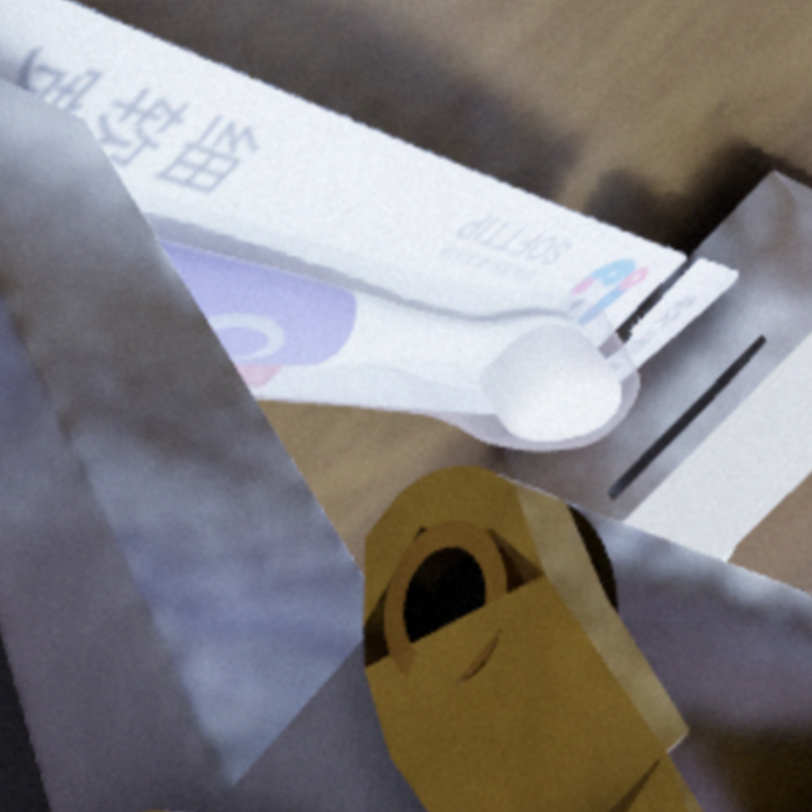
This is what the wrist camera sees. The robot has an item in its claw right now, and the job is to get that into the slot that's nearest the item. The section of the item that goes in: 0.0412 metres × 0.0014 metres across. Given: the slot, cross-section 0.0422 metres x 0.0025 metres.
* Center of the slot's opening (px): [686, 418]
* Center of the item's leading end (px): [659, 345]
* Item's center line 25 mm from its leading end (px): [604, 332]
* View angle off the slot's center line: 36°
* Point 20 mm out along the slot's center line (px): [620, 400]
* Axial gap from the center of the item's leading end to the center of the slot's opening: 3.4 mm
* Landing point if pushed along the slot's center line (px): [670, 349]

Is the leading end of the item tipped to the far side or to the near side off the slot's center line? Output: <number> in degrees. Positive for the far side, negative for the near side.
15

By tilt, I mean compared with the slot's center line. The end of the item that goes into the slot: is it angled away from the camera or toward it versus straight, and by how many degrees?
Away from the camera, 15°

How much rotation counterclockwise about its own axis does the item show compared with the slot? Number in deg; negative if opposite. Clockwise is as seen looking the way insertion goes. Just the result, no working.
-1

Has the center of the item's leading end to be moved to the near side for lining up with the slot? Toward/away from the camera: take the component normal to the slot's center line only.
Yes

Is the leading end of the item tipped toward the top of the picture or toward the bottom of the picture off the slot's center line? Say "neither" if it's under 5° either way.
neither

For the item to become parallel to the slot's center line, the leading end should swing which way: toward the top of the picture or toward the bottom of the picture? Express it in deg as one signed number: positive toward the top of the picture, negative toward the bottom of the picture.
-2
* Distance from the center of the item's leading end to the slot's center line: 13.1 mm
